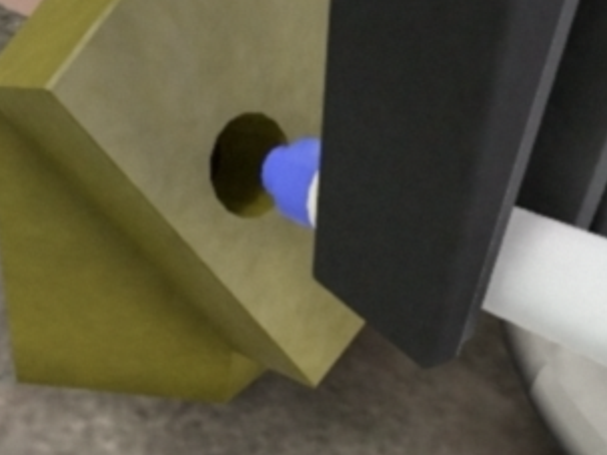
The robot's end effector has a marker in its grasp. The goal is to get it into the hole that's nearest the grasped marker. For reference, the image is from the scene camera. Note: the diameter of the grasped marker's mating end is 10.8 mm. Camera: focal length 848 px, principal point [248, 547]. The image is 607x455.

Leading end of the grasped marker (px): [280, 170]
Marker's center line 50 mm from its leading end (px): [566, 286]
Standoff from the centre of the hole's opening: 7.4 mm
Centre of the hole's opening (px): [251, 166]
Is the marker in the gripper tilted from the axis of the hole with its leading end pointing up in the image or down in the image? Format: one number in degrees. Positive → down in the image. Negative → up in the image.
-8
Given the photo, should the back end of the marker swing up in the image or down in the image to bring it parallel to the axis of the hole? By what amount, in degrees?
Up, 8°
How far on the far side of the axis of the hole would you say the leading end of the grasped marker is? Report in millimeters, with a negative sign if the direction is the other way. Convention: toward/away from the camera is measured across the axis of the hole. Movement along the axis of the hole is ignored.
0.0
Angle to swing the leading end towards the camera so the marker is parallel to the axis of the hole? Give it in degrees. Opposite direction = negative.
-3
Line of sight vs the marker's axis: 40°
